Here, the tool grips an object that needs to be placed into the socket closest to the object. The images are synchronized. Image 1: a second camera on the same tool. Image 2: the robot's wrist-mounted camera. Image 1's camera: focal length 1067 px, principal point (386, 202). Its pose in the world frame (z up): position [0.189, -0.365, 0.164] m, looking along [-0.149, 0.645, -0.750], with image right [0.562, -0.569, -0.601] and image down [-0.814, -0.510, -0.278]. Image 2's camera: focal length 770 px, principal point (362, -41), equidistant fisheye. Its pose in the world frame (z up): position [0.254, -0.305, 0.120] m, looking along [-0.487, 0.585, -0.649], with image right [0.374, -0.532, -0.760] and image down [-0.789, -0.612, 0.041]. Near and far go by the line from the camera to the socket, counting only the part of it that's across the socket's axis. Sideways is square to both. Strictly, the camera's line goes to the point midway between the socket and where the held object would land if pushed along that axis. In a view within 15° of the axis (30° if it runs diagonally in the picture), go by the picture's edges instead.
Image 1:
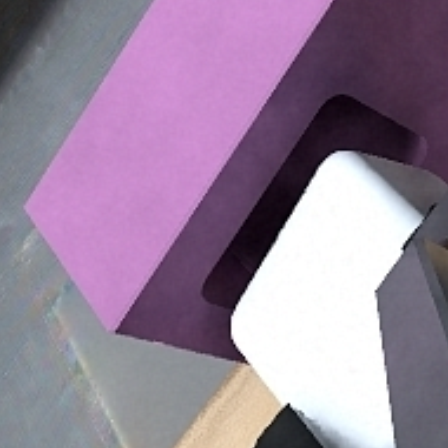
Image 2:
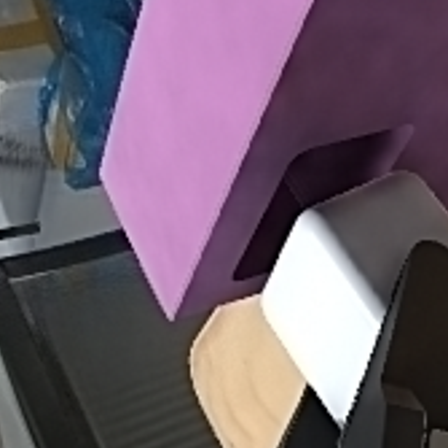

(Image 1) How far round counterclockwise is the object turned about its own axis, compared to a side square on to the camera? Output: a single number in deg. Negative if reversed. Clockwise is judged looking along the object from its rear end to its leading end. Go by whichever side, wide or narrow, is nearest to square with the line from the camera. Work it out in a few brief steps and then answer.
Across its leading end, its midline runs from (272, 323) to (374, 156)
Square to the camera, that would run from (245, 313) to (397, 172)
So it's rolled about 25° counterclockwise
So: 25

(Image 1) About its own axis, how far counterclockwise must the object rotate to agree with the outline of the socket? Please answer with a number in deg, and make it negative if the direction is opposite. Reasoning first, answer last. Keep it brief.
Across its leading end, its midline runs from (272, 323) to (374, 156)
Matched to the socket, that would run from (263, 321) to (382, 159)
So it's rolled about 8° counterclockwise
So: -8

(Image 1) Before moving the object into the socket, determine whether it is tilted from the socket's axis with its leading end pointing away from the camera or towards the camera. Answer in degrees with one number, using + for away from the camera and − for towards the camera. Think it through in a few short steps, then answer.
If it were straight, the object would be seen about 49° from end-on
It's seen about 52° from end-on
Its rear end leans 52 - 49 = 3° away from the camera, so its leading end points towards the camera
So: -3

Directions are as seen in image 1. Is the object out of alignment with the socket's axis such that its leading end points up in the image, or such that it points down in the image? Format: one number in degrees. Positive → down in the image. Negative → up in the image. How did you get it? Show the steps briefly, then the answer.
Leading end at (322, 242)
10 mm back along its center line: (358, 281)
If it were straight, that would be at (358, 278)
The difference has a component of 1.8 px down in the image
At about 6.79 px/mm, that's 1.8 / 6.79 = 0.3 mm
Its rear end leans asin(0.3 / 10) = 2° that way, so its leading end points up in the image
So: -2

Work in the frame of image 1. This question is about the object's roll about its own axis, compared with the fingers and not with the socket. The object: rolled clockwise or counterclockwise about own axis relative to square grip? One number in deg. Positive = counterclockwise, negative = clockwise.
7
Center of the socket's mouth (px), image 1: (318, 218)
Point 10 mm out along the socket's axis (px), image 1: (354, 252)
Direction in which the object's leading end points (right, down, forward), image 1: [-0.58, -0.56, 0.60]
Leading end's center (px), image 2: (325, 232)
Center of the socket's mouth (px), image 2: (320, 208)
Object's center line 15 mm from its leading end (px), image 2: (374, 302)
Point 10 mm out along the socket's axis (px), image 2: (350, 254)
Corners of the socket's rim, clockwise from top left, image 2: (294, 151), (420, 121), (339, 249), (227, 285)
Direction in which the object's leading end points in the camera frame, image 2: [-0.56, -0.64, 0.53]
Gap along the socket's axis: 3.5 mm
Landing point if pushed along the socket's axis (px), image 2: (315, 216)
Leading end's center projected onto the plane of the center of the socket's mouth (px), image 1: (310, 230)

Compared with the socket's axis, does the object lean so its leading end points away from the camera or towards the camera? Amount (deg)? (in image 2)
Towards, 4°

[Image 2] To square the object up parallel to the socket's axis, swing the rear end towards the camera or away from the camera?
Towards
